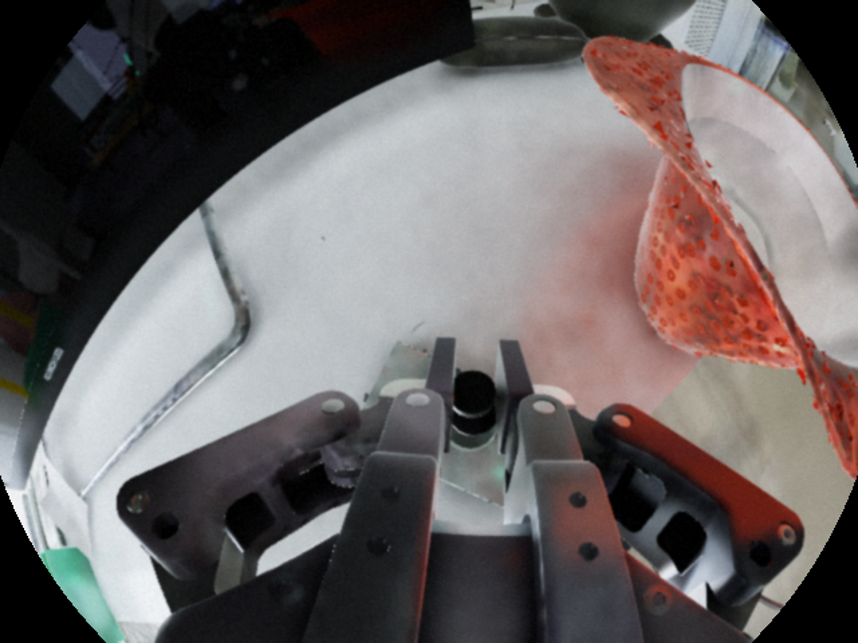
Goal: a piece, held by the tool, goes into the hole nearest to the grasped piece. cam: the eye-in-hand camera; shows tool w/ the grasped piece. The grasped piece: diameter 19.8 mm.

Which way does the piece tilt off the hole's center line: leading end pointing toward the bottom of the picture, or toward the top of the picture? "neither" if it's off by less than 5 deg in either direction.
down
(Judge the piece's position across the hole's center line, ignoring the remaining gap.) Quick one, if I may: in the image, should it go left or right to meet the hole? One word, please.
left
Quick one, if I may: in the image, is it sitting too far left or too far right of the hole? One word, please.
right
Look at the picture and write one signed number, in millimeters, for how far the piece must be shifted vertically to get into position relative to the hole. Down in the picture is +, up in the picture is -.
+4.2 mm
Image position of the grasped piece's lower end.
(474, 412)
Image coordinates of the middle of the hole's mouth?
(469, 423)
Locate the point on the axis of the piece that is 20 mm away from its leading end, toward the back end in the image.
(472, 393)
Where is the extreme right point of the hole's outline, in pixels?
(498, 422)
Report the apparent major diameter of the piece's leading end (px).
50 px
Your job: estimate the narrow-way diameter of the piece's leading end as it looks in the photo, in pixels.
46 px
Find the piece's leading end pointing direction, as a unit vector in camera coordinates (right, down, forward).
[0.15, 0.59, 0.79]
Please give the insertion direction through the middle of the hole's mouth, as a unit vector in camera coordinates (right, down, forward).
[0.17, 0.30, 0.94]
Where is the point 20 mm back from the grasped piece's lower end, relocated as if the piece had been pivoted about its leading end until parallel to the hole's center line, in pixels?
(472, 412)
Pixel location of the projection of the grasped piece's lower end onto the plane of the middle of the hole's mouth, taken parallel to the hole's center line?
(474, 412)
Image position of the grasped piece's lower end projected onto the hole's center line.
(469, 423)
